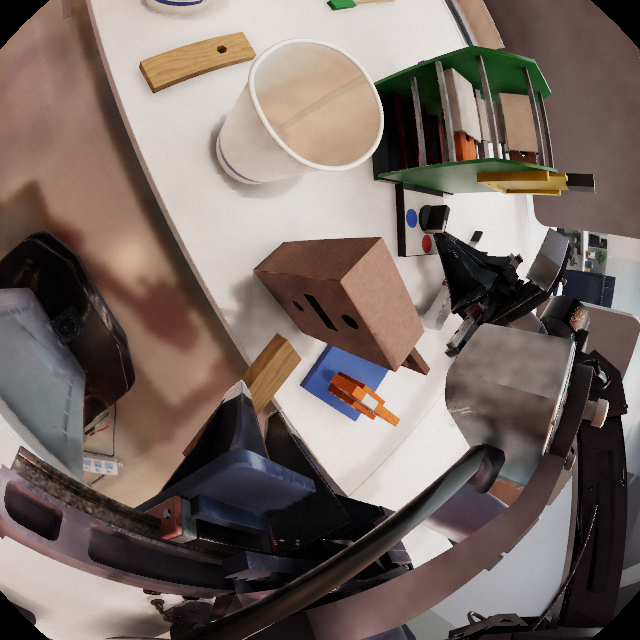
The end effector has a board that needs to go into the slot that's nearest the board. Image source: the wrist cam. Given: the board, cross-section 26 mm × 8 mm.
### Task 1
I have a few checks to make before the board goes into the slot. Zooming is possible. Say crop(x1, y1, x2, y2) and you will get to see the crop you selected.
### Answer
crop(220, 250, 380, 410)
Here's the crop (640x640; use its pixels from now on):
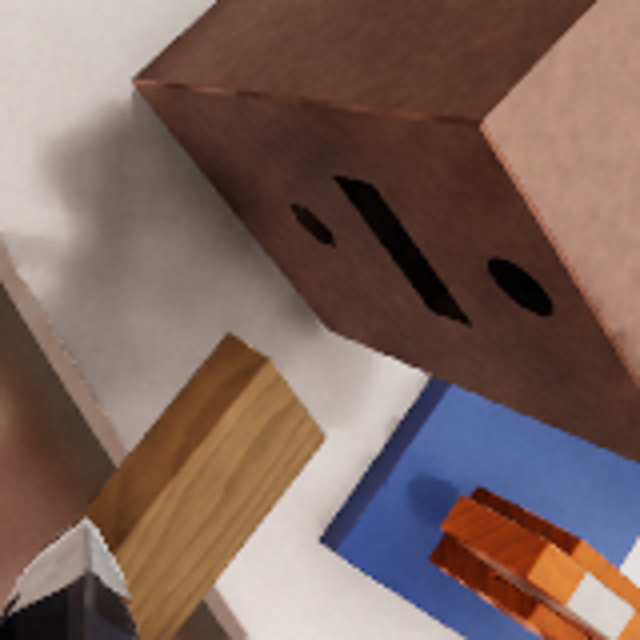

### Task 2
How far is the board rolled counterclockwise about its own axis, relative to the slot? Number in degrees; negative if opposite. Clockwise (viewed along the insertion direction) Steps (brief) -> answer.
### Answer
Across its leading end, its midline runs from (260, 373) to (303, 401)
Matched to the slot, that would run from (266, 380) to (297, 394)
So it's rolled about 26° clockwise
Answer: -26

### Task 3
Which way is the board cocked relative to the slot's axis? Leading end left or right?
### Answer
Left

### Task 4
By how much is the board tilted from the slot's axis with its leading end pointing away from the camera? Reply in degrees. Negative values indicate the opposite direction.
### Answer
0

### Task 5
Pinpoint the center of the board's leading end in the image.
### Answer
(281, 387)

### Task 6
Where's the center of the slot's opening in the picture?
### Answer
(404, 252)

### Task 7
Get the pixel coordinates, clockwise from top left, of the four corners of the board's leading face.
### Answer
(227, 328), (272, 357), (329, 438), (288, 411)

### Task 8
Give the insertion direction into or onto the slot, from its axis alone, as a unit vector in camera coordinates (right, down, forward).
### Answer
[0.65, -0.70, 0.30]

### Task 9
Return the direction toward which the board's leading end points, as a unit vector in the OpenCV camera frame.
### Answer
[0.59, -0.75, 0.29]

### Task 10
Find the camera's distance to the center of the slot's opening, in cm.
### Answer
16.2 cm

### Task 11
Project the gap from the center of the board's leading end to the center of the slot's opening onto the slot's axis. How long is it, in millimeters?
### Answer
25.7 mm

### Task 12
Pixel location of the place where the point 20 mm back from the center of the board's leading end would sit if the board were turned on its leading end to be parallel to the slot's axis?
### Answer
(180, 495)

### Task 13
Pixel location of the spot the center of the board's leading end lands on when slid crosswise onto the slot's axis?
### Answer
(280, 385)

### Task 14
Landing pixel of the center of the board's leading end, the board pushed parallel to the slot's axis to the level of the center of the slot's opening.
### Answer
(404, 254)
